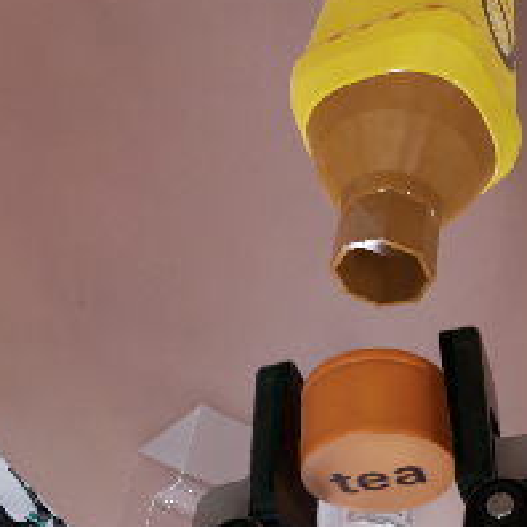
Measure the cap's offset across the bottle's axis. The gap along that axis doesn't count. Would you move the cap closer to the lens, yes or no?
No

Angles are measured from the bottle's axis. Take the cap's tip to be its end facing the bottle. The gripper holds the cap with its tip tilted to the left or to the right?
The tip is tilted to the left.

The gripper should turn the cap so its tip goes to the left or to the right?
So the tip goes to the right.

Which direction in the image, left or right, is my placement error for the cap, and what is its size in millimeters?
Right, 2.7 mm

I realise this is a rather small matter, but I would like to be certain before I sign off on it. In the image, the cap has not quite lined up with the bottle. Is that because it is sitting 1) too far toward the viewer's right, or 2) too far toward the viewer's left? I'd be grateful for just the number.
1

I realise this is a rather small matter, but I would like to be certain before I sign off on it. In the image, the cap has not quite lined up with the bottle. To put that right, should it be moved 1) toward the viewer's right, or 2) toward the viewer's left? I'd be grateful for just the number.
2

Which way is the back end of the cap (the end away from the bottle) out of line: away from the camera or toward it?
Toward it
